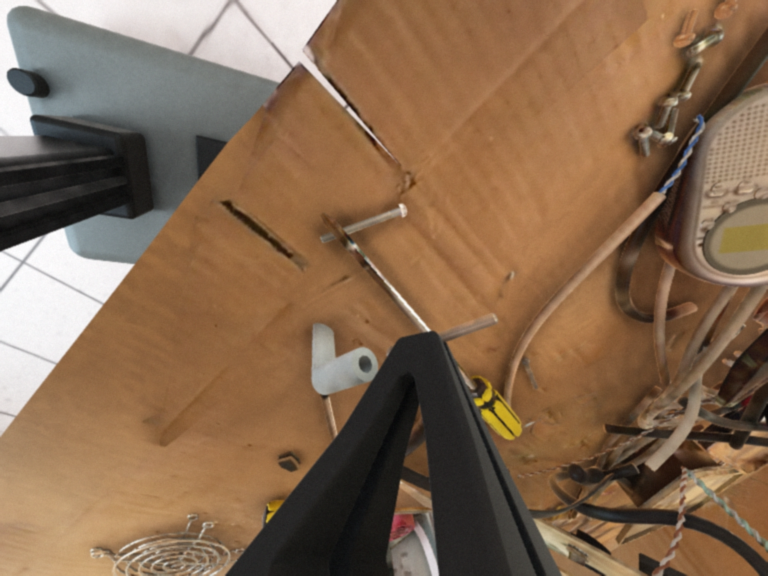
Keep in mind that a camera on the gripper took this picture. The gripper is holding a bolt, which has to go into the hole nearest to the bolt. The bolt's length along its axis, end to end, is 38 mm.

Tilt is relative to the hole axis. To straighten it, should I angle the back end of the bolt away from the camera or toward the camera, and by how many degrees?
Toward the camera, 14 degrees
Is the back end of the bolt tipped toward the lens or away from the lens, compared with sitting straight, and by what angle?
Away from the lens, 14°
